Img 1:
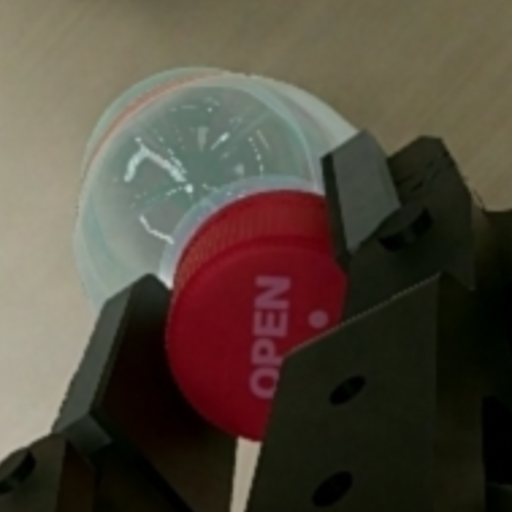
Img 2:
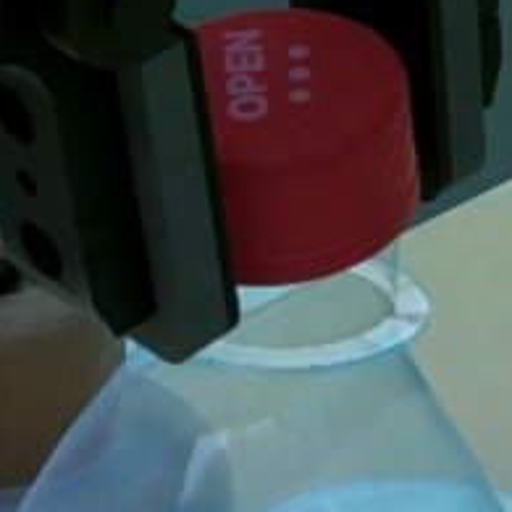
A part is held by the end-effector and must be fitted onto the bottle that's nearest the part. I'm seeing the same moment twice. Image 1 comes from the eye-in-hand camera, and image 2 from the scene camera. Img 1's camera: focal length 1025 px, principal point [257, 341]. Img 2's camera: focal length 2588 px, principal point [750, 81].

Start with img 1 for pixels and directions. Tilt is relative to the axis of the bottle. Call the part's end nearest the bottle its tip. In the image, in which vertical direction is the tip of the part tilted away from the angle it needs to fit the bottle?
Up
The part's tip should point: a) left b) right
a
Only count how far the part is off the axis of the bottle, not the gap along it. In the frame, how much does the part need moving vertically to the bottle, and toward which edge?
2 mm, toward the bottom edge
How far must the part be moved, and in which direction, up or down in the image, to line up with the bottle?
2 mm down
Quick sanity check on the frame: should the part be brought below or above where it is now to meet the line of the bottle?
Below
